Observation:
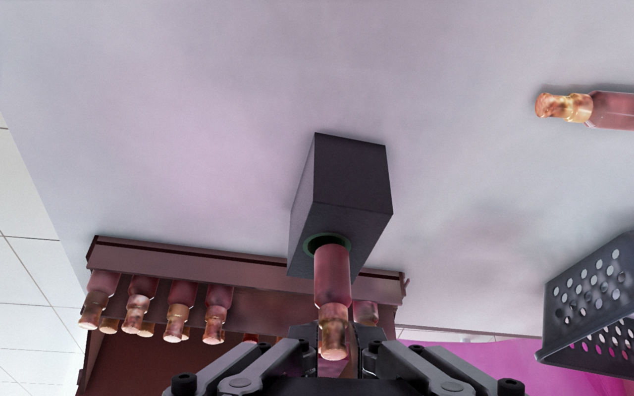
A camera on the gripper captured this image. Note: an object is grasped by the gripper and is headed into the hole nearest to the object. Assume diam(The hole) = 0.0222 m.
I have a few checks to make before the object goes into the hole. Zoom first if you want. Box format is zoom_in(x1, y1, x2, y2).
zoom_in(220, 200, 400, 380)
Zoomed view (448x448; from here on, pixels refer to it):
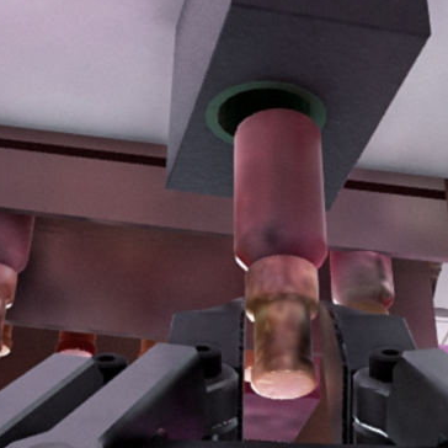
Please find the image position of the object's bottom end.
(277, 130)
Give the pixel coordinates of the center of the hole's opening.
(265, 117)
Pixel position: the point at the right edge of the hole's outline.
(315, 117)
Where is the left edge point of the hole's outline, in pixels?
(216, 117)
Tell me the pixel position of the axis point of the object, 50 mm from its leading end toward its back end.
(284, 345)
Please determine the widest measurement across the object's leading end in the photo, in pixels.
84 px
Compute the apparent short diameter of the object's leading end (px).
49 px
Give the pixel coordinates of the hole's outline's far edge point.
(266, 144)
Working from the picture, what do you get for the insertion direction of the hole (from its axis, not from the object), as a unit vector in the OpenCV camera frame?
[0.02, -0.76, 0.65]
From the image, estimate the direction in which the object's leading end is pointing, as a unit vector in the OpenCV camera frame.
[-0.01, -0.74, 0.67]
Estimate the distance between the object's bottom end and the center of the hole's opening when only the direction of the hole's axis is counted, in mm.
6.2 mm
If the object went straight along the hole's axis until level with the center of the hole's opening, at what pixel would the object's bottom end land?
(277, 107)
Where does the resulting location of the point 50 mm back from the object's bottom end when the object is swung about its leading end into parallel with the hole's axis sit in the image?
(279, 348)
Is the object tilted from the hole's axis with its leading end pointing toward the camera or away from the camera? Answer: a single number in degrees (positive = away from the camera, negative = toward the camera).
+1
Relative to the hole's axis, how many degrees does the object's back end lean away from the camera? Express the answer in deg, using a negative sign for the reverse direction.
-1
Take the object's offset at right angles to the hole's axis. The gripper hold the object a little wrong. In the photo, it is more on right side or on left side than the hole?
Right side
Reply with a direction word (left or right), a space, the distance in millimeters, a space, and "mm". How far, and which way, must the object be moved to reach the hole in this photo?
left 2.6 mm
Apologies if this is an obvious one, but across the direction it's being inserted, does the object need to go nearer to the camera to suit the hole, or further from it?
further
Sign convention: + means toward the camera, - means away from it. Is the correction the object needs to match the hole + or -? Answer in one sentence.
The correction is -.
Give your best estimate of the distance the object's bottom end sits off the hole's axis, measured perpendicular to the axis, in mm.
4.6 mm
